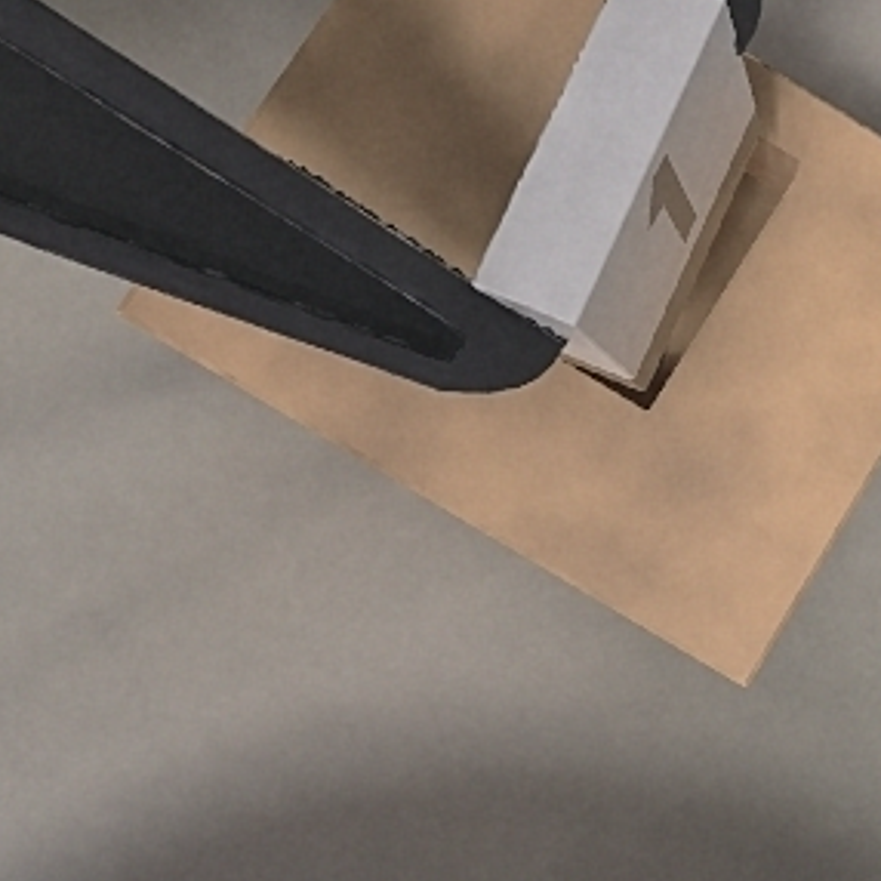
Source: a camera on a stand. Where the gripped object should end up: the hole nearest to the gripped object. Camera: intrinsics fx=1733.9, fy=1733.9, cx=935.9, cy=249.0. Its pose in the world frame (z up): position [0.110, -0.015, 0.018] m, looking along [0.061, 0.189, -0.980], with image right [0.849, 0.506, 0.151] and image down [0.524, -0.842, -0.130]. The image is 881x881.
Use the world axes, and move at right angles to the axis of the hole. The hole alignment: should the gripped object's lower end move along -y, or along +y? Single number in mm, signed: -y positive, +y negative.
-0.4
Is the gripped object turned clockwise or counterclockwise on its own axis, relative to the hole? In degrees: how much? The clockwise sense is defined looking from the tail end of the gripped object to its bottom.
counterclockwise, 8 degrees
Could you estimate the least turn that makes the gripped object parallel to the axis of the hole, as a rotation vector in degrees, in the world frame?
[0, 9, 0]
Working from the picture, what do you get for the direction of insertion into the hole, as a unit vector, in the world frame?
[0.00, 0.00, -1.00]
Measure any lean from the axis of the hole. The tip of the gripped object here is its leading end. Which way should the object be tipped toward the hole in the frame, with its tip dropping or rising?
rising
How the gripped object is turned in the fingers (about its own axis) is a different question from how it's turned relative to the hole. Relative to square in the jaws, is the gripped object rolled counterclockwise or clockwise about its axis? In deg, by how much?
counterclockwise, 8 degrees
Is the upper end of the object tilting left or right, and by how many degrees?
Left, 8 degrees
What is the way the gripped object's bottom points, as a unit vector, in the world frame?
[0.16, -0.01, -0.99]
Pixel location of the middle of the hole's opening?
(683, 259)
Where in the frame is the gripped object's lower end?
(667, 246)
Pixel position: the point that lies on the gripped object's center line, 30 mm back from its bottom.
(612, 156)
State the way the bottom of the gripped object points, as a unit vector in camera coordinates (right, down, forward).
[-0.02, 0.22, 0.98]
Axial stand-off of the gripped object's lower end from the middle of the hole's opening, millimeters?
Unclear from nearly end-on: roughly 0 to 15 mm. A side view would help.
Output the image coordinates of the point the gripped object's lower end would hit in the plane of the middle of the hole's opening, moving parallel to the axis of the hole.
(667, 254)
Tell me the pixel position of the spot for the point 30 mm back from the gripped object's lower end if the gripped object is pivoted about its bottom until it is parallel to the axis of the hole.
(666, 191)
